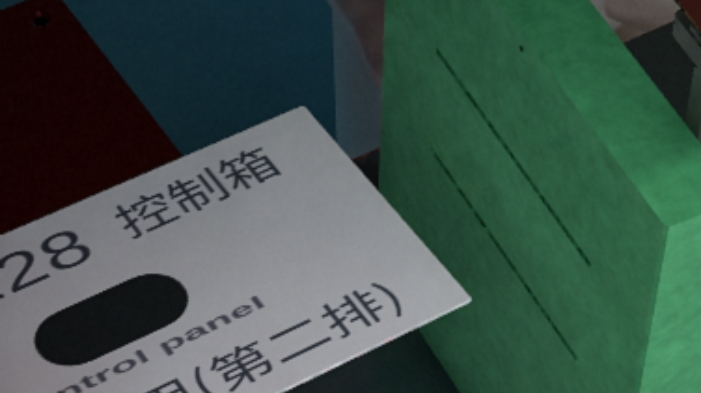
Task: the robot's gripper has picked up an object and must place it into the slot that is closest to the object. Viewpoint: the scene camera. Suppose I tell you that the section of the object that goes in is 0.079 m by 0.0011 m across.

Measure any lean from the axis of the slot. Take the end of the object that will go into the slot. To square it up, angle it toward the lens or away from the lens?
Toward the lens

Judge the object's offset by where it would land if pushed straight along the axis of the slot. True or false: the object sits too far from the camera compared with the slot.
False

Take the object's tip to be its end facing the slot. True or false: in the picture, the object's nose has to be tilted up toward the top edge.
False

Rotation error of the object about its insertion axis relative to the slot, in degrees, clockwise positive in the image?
-5

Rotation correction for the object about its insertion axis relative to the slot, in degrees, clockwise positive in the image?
+5

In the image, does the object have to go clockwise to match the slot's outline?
Yes.
